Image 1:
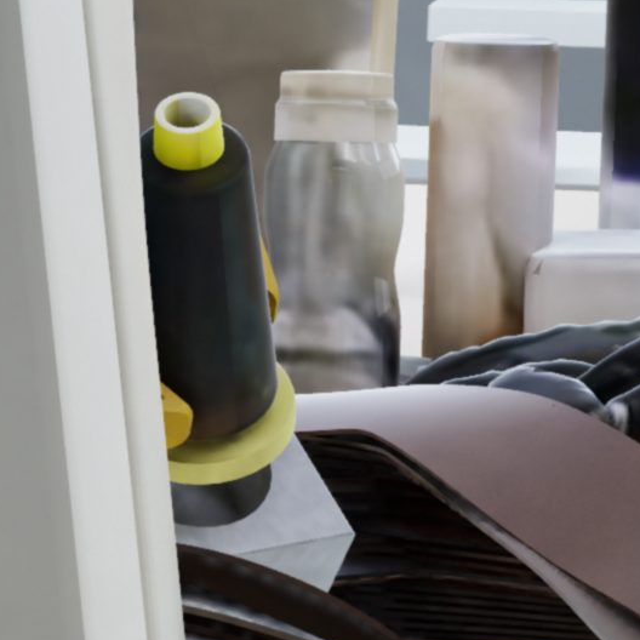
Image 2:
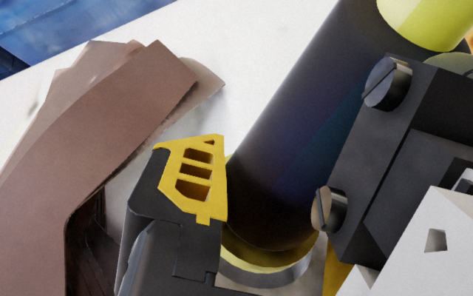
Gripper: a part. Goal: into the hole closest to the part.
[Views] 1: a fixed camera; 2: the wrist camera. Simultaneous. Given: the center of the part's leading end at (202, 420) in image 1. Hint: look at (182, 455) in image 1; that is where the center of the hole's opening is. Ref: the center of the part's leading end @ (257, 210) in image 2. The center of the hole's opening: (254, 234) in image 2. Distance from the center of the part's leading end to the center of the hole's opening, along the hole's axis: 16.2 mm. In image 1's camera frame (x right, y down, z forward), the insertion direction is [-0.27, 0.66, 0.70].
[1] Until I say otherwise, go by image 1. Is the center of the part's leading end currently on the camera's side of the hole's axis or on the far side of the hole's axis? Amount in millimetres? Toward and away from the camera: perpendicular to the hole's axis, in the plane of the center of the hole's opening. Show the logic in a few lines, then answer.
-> Image 1: leading end at (202, 420), hole at (182, 455)
Image 2: leading end at (257, 210), hole at (254, 234)
Let g be the gap along the axis, d the offset away from image 1's camera, and s the offset to the right in image 1
s ≈ 1.6 mm
In image 1 it looks 13.2 mm out along the axis: 0.72 g + 0.69 d = 13.2
In image 2 it looks 11.1 mm out along the axis: 0.67 g - 0.34 d + 0.66 s = 11.1
Solving: g = 16.1 mm, d = 2.3 mm
Final answer: 2.3 mm to the far side
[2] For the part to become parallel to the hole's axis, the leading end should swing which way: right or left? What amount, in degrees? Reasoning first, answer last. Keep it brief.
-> Leading end at (202, 420)
50 mm back along its center line: (196, 304)
If it were straight, that would be at (248, 314)
The difference has a component of 51.1 px left
At about 3.18 px/mm, that's 51.1 / 3.18 = 16.1 mm
Its rear end leans asin(16.1 / 50) = 19° that way, so its leading end points right
Final answer: 19° left
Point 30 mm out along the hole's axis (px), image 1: (208, 393)
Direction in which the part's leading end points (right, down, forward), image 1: [0.05, 0.73, 0.69]
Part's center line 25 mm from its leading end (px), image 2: (276, 188)
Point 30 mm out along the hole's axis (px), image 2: (269, 193)
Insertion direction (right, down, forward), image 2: [-0.21, 0.78, 0.59]
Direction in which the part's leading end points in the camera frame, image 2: [-0.29, 0.54, 0.79]
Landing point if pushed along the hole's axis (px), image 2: (250, 232)
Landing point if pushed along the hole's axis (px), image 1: (188, 453)
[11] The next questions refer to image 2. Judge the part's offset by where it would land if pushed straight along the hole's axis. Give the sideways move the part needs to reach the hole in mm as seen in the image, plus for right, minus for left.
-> +2.7 mm
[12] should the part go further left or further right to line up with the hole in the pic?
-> further right
